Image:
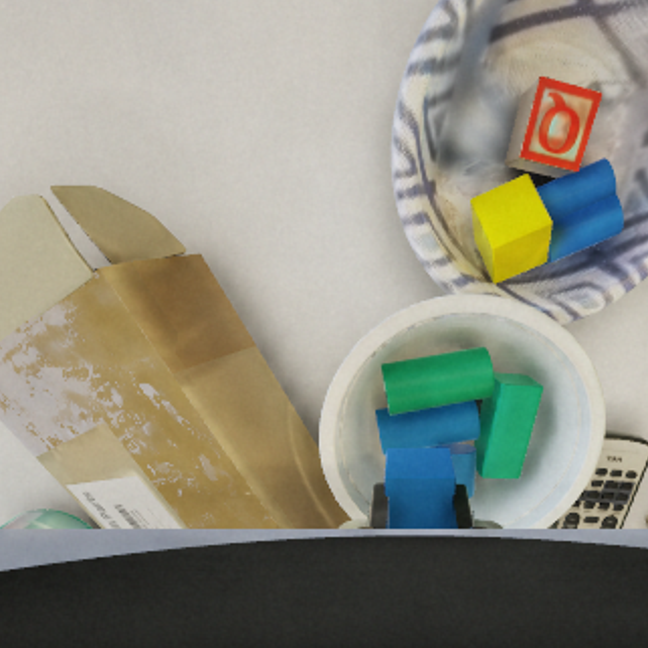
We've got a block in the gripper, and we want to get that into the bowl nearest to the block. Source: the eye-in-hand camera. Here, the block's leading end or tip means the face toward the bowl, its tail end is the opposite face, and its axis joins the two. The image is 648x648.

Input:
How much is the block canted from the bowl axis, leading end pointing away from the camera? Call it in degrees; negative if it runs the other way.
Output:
0
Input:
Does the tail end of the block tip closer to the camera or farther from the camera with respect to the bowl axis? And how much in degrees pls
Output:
0°
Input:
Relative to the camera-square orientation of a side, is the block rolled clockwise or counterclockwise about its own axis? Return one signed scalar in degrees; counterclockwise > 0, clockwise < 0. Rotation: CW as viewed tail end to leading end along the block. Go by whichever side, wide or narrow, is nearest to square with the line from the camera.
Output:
-3
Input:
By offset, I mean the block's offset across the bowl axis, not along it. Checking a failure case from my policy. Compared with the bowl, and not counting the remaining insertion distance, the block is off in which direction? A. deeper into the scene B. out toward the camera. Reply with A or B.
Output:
A
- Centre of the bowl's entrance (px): [461, 446]
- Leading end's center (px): [417, 500]
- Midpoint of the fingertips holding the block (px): [419, 500]
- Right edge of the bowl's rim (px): [589, 420]
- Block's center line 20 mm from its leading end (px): [418, 523]
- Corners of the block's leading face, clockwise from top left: [386, 447], [449, 446], [444, 547], [388, 547]
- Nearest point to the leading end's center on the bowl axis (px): [469, 468]
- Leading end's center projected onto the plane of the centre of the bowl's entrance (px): [415, 475]
